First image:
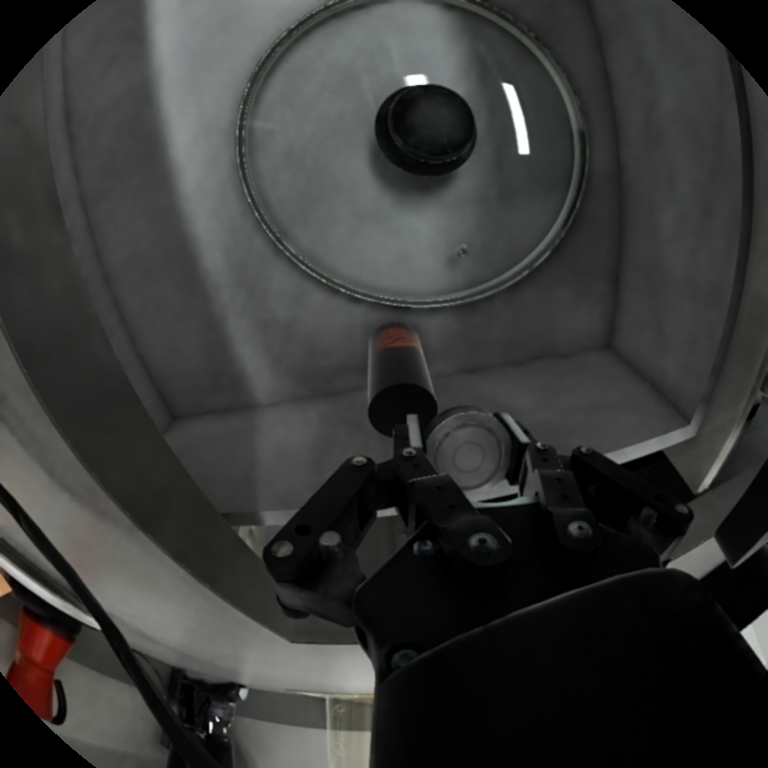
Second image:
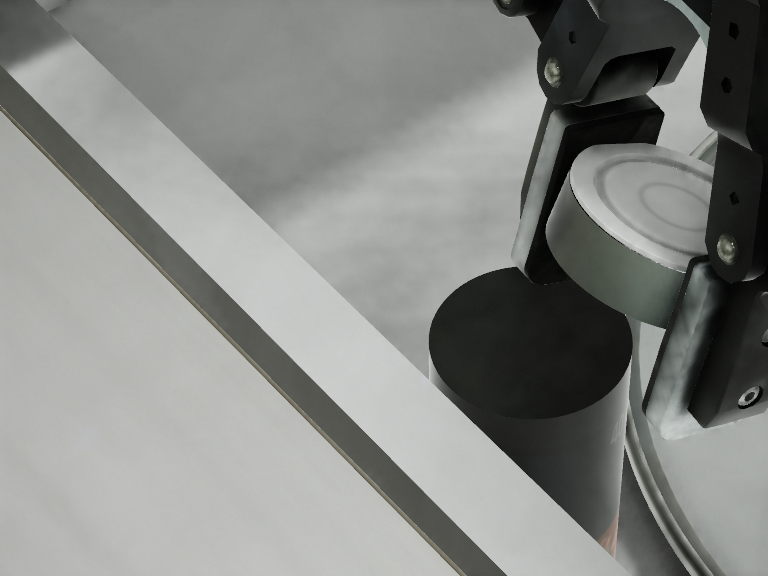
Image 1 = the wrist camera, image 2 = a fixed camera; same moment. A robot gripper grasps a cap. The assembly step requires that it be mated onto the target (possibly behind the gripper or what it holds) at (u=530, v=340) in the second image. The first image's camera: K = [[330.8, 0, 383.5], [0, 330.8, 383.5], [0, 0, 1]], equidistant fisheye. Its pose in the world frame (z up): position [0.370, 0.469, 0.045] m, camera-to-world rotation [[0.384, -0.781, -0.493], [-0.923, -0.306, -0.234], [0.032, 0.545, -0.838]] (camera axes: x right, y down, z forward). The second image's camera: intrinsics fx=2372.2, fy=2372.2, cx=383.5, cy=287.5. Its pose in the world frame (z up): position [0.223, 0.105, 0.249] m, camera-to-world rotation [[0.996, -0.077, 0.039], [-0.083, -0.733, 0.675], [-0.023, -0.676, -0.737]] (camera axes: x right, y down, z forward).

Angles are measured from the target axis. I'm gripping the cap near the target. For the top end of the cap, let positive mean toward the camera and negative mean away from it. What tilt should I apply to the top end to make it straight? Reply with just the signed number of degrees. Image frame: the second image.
15
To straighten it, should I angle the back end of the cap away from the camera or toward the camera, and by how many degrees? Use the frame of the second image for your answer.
Toward the camera, 15 degrees
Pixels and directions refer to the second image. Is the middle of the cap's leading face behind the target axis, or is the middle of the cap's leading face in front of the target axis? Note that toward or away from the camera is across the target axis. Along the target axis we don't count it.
in front
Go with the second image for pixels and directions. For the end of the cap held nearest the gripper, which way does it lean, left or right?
right
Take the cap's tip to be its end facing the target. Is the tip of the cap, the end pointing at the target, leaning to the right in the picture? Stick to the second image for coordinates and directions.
No
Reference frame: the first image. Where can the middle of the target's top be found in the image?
(403, 412)
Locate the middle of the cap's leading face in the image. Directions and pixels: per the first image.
(462, 447)
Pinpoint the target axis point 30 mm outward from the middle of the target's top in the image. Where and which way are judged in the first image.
(407, 449)
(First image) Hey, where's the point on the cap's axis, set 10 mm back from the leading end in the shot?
(467, 455)
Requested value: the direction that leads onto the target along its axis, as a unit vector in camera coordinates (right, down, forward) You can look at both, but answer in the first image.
[-0.03, -0.55, 0.84]
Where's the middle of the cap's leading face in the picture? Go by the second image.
(651, 264)
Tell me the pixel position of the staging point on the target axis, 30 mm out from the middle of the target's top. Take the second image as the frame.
(534, 234)
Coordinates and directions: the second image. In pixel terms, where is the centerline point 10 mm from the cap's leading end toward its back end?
(672, 219)
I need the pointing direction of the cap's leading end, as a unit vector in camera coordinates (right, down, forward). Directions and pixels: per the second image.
[-0.31, 0.79, 0.53]
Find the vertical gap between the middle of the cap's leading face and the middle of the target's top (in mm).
40 mm
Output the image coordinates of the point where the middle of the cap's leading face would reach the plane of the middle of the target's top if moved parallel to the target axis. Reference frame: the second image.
(638, 406)
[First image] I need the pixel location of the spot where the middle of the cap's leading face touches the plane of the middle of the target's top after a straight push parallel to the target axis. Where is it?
(447, 397)
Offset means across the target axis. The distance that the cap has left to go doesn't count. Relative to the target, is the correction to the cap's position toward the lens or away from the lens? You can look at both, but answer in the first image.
Away from the lens
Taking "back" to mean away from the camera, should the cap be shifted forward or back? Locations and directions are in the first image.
back
